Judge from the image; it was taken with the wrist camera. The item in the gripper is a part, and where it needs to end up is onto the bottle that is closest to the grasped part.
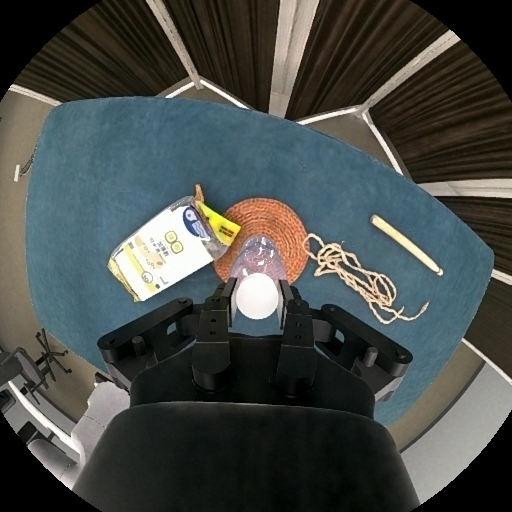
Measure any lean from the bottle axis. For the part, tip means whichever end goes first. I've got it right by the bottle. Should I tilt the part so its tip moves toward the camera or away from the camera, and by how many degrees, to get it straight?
Tip toward the camera, 19°
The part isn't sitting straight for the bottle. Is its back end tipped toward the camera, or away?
Toward
